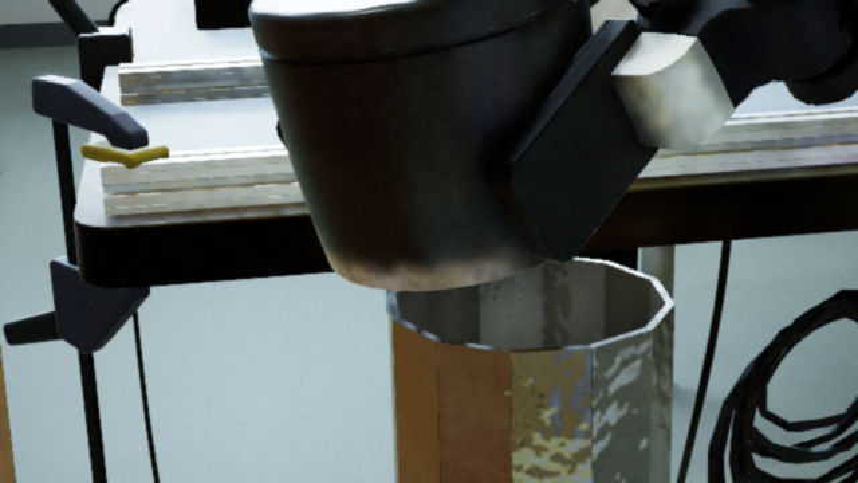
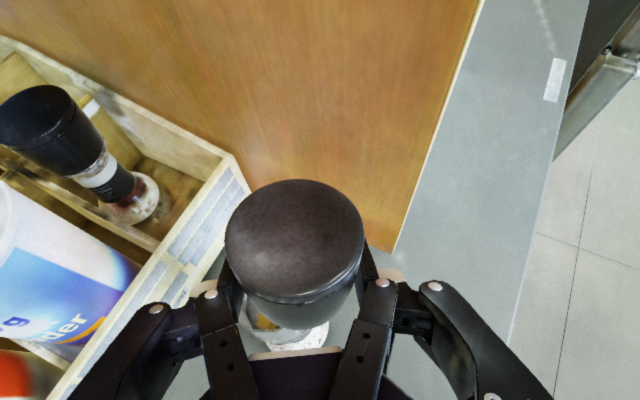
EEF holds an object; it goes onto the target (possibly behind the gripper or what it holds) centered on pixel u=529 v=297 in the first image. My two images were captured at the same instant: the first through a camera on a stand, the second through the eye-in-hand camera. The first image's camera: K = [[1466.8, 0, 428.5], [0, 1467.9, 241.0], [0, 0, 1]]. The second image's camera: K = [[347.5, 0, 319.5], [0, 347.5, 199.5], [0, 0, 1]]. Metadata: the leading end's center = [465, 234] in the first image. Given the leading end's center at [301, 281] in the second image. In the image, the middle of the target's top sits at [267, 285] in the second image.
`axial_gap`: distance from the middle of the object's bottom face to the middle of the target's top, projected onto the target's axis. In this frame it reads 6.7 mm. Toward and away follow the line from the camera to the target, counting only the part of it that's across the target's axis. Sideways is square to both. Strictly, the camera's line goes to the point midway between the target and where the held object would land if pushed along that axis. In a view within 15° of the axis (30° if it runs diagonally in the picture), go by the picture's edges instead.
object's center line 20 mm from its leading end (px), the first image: [444, 132]
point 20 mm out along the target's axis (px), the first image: [529, 187]
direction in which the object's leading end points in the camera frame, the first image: [0.19, 0.91, 0.37]
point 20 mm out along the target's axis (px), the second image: [259, 274]
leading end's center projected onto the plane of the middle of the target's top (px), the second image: [302, 285]
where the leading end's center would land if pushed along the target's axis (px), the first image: [465, 268]

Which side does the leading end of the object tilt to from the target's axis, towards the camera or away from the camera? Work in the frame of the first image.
away

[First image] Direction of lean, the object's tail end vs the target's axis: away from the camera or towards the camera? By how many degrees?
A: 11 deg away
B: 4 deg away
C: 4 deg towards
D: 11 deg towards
C

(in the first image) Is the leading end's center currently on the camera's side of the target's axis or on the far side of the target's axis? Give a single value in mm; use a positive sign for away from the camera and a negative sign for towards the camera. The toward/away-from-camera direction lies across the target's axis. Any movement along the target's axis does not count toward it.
15.5

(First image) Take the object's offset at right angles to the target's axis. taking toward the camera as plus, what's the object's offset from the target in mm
-15.5 mm

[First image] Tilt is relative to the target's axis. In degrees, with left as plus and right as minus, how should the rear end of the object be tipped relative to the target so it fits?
-10°

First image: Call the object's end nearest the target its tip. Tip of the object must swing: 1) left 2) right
1

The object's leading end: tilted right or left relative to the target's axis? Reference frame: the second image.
left

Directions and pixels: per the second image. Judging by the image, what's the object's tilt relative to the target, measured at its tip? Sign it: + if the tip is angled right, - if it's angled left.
-8°
